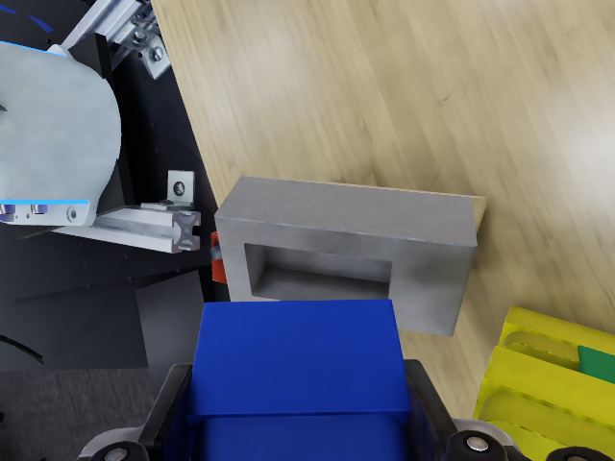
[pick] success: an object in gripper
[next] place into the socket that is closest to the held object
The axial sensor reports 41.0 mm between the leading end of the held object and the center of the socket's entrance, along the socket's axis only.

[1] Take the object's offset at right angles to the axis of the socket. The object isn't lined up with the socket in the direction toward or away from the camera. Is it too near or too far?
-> Too near
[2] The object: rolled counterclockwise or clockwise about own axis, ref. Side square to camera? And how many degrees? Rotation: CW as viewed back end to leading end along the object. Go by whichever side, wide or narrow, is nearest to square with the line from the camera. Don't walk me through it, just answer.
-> 1° counterclockwise
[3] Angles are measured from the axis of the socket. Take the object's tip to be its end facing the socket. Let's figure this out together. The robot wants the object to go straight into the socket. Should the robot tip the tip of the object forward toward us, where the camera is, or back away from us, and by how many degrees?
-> Back away from us, 3 degrees.
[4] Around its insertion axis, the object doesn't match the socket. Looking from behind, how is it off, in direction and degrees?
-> Clockwise by 2°
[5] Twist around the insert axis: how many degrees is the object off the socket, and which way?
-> 2°, clockwise
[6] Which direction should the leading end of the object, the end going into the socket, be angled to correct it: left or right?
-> right
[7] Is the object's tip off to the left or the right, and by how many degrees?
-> The left, 15°
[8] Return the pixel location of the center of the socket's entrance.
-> (316, 280)
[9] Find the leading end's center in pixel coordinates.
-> (298, 326)
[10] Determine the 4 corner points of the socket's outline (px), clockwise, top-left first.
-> (243, 242), (392, 261), (386, 316), (251, 296)
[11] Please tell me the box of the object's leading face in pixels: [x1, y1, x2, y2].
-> [203, 298, 392, 351]
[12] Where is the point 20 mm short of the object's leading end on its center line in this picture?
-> (299, 378)
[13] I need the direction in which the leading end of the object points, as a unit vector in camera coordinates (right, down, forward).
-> [-0.02, -0.69, 0.72]
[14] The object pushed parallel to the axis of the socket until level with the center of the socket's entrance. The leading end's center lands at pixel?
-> (321, 253)
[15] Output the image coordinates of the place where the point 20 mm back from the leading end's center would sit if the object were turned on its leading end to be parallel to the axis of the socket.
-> (284, 373)
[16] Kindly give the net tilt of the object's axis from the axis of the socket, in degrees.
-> 15
